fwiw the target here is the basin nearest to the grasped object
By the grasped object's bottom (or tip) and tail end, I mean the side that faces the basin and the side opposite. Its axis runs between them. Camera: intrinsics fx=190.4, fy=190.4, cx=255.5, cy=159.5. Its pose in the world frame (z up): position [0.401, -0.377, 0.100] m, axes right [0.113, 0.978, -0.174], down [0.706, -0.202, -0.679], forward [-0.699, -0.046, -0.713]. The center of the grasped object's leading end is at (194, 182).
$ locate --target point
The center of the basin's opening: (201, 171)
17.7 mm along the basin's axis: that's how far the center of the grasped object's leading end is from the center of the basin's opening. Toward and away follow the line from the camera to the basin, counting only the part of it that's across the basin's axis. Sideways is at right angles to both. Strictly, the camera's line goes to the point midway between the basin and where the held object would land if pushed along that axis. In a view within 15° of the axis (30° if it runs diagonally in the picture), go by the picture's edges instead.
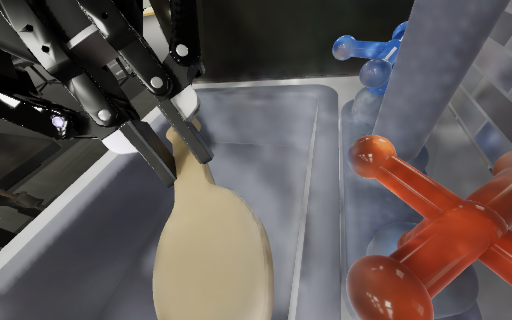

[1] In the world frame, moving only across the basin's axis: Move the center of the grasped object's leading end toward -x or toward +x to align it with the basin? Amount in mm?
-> -x, 24.8 mm
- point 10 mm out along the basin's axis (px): (196, 162)
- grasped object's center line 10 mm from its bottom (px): (183, 171)
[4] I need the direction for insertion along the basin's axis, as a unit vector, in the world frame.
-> [0.00, 0.00, -1.00]
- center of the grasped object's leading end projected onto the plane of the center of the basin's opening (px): (205, 199)
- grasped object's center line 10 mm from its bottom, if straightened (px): (187, 171)
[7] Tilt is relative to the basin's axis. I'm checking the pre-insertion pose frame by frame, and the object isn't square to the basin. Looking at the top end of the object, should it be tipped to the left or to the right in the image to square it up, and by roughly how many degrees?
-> To the right, about 10°
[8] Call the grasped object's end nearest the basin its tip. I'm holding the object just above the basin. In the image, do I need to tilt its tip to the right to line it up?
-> No
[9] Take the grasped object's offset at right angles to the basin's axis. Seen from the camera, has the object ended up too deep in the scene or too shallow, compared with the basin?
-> Too shallow
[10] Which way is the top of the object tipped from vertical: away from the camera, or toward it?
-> away
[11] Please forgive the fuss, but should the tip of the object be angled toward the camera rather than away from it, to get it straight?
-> No
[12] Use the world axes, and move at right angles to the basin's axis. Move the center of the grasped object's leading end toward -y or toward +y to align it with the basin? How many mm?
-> -y, 4.8 mm
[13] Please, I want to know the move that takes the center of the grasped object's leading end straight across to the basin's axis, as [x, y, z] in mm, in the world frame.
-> [-24.8, -4.8, 0.0]
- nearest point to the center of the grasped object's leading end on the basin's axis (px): (191, 154)
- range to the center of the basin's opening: 14.5 cm
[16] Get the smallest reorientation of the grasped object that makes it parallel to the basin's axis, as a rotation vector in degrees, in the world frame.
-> [-13, 5, 0]
